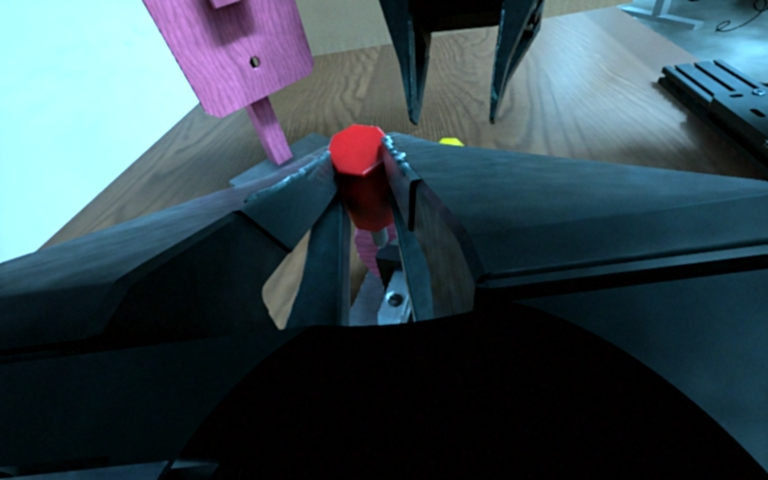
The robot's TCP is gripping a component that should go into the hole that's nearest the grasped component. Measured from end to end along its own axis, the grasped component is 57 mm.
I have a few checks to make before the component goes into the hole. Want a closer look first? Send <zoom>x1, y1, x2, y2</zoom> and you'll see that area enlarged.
<zoom>300, 140, 490, 330</zoom>
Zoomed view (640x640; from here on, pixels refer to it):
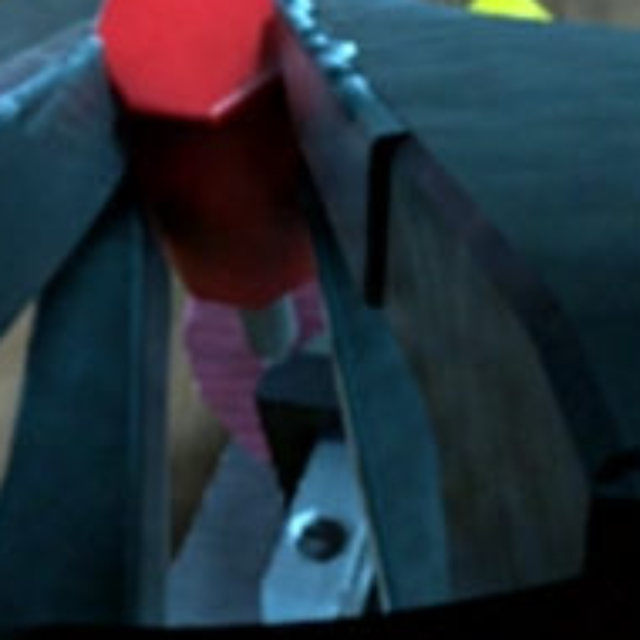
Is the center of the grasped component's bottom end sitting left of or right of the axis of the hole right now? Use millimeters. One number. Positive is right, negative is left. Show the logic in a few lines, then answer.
Lower end at [276, 354], hole at [320, 535]
Gap along the axis ≈ 36.1 mm
Pushed straight in, it lands at [322, 538]
Its miss has a component of 1.3 px right
Scale that way ≈ 7.36 px/mm
Offset = 1.3 / 7.36 = 0.2 mm
=> 0.2
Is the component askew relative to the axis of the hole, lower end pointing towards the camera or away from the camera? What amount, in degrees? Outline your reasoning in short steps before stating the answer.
If it were straight, the component would be seen about 45° from end-on
It's seen about 24° from end-on
Its tail end leans 45 - 24 = 21° towards the camera, so its lower end points away from the camera
=> 21 deg away
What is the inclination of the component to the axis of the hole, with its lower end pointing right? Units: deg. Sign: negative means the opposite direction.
0
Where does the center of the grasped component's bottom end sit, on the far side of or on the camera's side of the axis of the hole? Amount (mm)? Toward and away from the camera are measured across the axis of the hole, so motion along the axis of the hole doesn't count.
0.5 mm to the camera's side
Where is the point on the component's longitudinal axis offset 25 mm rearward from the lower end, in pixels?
[250, 249]
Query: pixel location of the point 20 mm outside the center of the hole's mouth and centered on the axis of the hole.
[297, 442]
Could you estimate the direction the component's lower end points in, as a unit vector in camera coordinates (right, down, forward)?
[0.09, 0.41, 0.91]
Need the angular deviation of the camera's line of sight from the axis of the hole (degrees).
36
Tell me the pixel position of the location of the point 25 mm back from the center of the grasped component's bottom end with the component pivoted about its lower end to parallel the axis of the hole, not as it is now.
[232, 180]
